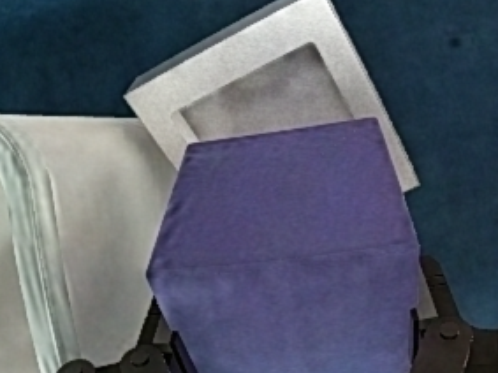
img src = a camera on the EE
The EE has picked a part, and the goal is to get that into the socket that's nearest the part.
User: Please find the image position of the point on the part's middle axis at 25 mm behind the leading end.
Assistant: [297, 249]

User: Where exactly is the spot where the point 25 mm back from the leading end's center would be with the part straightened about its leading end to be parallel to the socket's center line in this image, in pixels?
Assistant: [297, 249]

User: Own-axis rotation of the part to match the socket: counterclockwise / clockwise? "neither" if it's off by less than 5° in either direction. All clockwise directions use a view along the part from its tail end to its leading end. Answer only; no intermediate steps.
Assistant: counterclockwise

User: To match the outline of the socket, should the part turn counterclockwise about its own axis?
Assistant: yes

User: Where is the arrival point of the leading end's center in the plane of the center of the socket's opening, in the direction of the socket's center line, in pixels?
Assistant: [294, 163]

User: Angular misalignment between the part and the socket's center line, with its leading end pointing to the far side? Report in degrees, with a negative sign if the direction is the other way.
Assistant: -1

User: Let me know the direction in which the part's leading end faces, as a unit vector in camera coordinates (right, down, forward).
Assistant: [0.03, -0.40, 0.92]

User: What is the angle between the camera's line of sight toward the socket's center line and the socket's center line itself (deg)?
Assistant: 30

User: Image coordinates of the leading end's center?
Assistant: [295, 207]

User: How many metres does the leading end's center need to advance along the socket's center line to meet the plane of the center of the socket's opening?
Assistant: 0.0336 m

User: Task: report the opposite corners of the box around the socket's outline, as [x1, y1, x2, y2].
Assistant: [167, 39, 383, 231]

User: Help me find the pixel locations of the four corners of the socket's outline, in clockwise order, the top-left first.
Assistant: [167, 114], [312, 39], [383, 174], [251, 231]

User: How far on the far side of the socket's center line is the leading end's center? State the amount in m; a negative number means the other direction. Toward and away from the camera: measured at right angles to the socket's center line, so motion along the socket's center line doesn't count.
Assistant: 0.0091

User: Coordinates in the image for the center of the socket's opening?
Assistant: [279, 146]

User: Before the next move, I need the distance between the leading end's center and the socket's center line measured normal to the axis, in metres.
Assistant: 0.0112
